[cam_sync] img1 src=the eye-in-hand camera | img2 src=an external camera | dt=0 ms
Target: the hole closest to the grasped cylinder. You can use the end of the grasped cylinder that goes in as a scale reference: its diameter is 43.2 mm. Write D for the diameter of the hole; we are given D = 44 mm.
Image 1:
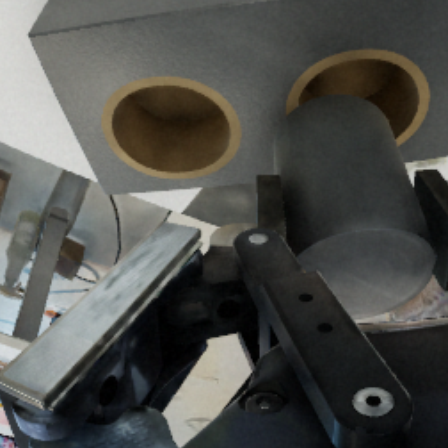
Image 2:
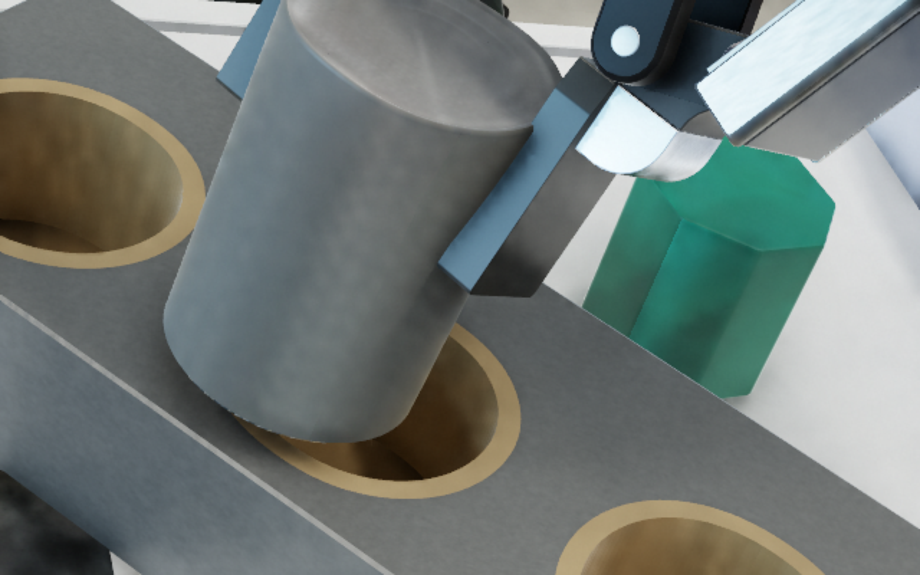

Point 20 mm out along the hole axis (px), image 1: (366, 149)
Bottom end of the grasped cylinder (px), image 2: (289, 355)
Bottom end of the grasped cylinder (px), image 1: (332, 142)
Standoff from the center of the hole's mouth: 5 mm
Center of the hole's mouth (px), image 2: (368, 384)
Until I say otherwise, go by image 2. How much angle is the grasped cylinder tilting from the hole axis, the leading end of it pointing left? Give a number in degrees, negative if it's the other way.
+4.6
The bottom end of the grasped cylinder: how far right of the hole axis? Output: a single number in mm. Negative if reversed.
-14
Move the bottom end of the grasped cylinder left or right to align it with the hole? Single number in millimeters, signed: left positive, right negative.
-14
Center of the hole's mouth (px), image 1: (358, 109)
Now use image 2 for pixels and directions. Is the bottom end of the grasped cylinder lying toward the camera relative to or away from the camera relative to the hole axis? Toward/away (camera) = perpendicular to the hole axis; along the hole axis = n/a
Toward
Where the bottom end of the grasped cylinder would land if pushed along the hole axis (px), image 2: (282, 376)
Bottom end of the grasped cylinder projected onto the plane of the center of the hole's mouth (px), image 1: (331, 133)
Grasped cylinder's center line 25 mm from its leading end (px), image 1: (342, 190)
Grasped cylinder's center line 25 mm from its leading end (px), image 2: (342, 235)
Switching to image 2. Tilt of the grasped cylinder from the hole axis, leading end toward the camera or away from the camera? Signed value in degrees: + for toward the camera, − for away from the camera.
+4.6
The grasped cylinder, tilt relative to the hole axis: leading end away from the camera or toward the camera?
Toward
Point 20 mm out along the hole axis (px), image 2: (401, 293)
